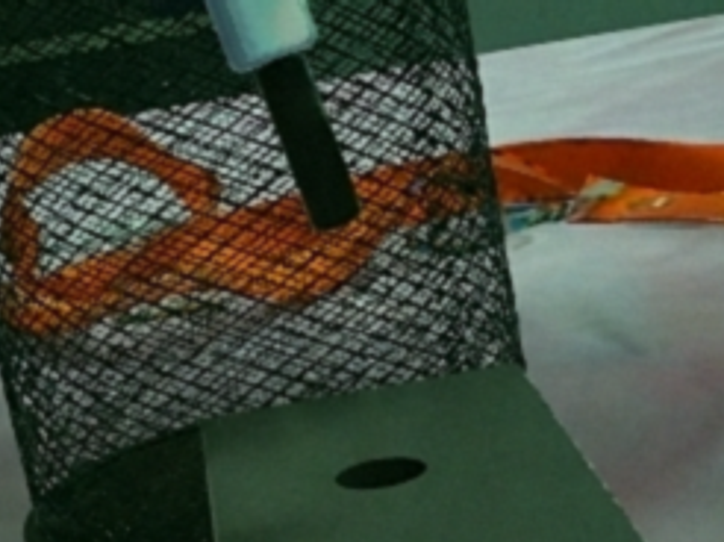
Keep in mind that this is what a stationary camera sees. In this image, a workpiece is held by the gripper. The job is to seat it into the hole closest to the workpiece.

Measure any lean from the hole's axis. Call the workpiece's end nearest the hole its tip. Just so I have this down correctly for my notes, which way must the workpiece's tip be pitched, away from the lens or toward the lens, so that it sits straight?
Away
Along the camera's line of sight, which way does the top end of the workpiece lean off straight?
Away from the camera
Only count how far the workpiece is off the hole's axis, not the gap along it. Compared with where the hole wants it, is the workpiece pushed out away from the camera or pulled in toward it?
Pulled in
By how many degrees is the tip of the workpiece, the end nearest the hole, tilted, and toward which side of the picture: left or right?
12.0° to the right
